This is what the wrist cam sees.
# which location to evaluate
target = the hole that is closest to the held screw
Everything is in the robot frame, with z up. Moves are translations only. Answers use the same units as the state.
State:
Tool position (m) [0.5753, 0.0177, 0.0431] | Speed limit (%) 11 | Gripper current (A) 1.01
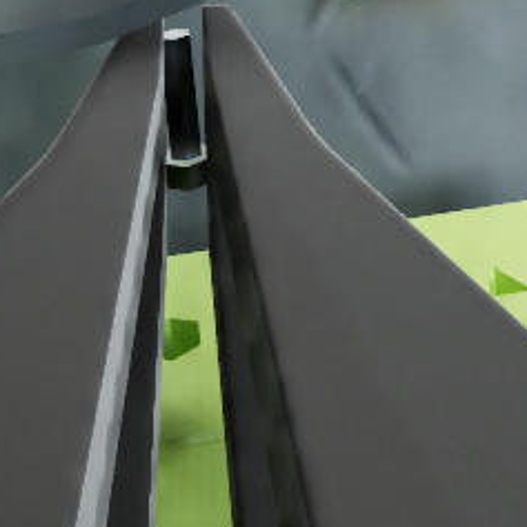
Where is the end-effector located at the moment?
[0.5753, 0.0177, 0.0431]
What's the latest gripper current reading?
1.01 A
